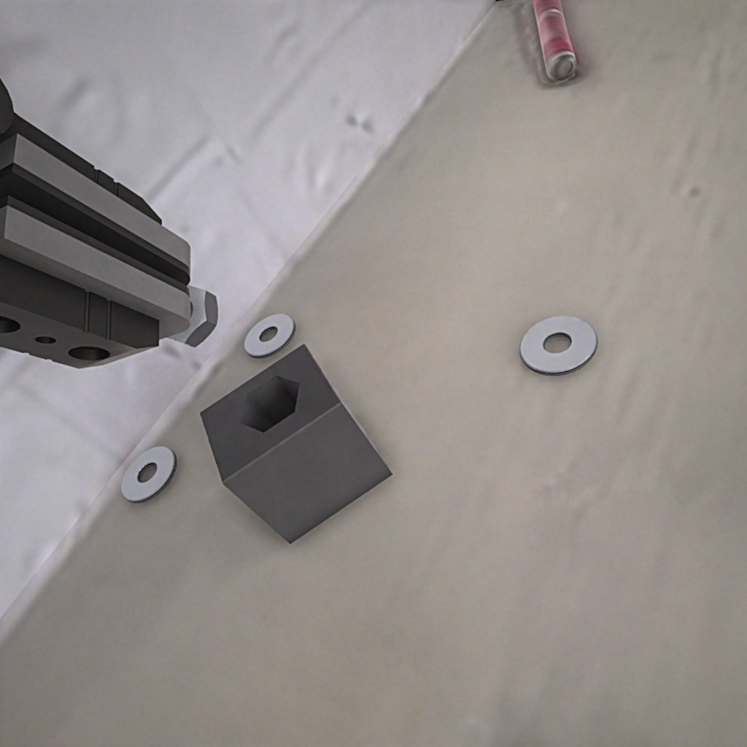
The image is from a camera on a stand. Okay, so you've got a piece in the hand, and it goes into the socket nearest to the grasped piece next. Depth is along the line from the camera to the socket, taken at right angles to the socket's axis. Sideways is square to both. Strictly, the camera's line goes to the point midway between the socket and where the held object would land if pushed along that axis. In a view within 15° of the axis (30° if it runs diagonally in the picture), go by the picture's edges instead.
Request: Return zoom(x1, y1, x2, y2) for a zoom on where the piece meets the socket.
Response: zoom(120, 250, 380, 510)
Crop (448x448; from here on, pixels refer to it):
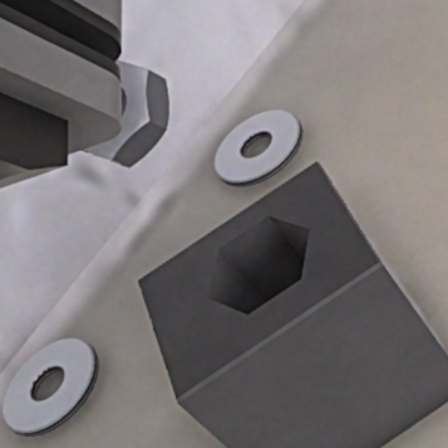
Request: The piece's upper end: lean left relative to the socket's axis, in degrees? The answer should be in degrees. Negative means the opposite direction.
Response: 18
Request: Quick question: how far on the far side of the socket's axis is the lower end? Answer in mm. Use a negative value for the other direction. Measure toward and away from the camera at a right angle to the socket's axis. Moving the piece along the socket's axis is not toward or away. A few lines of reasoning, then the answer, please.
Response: Lower end at (132, 119), socket at (258, 263)
Gap along the axis ≈ 28.7 mm
Pushed straight in, it lands at (251, 258)
Its miss has a component of 9.1 px to the far side
Scale that way ≈ 4.54 px/mm
Offset = 9.1 / 4.54 = 2.0 mm
Final answer: 2.0
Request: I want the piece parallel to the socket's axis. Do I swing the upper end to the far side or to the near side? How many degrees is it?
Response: 15° to the far side
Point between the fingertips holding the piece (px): (12, 66)
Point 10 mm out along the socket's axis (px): (221, 219)
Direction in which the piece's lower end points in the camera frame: [0.45, 0.25, 0.86]
